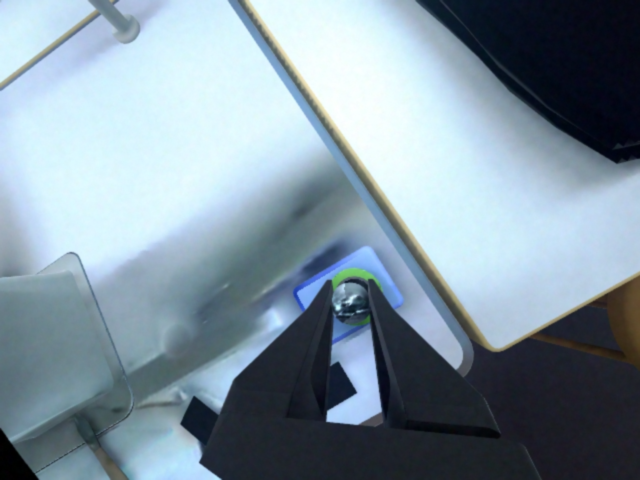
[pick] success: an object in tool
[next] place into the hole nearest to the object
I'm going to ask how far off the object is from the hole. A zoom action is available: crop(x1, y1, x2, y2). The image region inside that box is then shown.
crop(300, 250, 400, 350)
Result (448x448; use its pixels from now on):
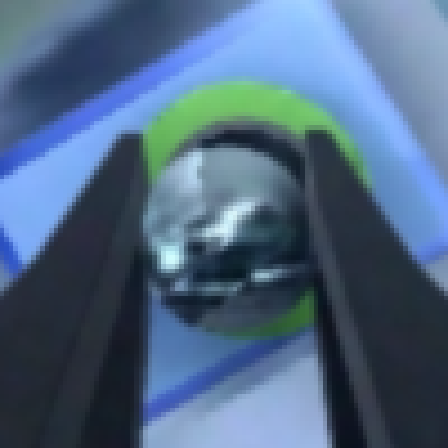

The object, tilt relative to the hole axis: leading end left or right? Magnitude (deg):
Right, 1°

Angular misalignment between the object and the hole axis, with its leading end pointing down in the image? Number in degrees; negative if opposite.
-20

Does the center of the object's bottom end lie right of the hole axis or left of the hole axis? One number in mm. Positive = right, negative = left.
-3.0

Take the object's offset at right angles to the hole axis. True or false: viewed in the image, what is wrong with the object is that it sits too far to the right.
False

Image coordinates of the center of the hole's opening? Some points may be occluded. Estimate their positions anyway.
[245, 209]

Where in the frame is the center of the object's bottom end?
[226, 219]

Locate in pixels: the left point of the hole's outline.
[166, 208]

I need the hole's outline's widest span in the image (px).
164 px

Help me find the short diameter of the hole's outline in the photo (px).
157 px

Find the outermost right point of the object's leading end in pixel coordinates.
[311, 221]

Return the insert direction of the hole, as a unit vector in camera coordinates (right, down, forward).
[0.13, 0.10, 0.99]

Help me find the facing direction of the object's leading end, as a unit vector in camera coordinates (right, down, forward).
[0.14, -0.25, 0.96]

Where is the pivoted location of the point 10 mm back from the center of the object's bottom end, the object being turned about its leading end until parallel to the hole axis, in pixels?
[227, 233]

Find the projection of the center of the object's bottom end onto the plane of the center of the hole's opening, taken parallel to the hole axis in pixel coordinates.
[225, 206]

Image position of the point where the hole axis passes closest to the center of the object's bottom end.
[248, 222]
